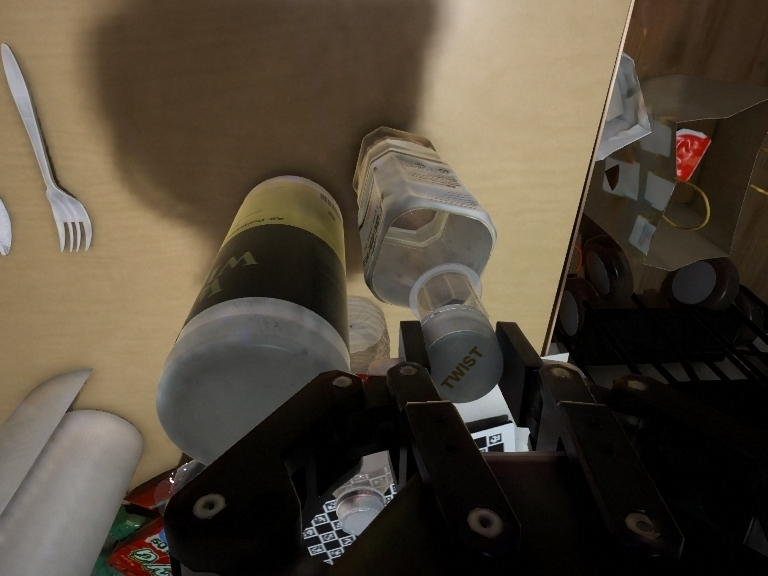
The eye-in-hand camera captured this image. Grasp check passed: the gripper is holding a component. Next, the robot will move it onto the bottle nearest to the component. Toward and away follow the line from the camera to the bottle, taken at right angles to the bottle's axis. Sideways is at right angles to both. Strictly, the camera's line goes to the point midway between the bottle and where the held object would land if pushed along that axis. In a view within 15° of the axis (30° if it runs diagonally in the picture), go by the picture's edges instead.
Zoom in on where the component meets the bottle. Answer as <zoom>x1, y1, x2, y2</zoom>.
<zoom>390, 270, 520, 400</zoom>
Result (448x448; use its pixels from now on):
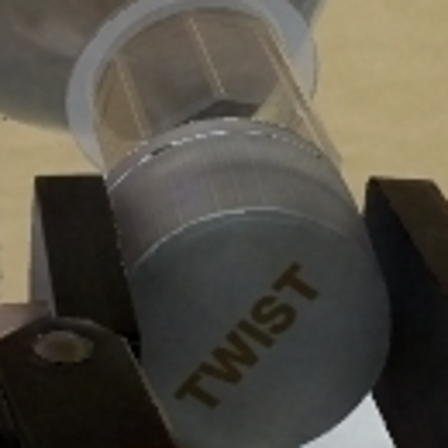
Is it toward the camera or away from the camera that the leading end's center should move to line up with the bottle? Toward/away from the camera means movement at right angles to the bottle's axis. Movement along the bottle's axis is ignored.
Toward
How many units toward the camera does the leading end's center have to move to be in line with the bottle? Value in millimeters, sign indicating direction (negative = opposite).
3
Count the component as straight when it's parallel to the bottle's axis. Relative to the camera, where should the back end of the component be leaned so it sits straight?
Away from the camera
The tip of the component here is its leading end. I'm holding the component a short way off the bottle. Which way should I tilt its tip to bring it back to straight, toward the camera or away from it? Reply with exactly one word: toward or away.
toward
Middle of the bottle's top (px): (229, 183)
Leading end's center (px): (216, 244)
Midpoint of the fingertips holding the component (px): (223, 257)
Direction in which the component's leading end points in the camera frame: [-0.02, -0.33, 0.94]
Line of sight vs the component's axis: 28°
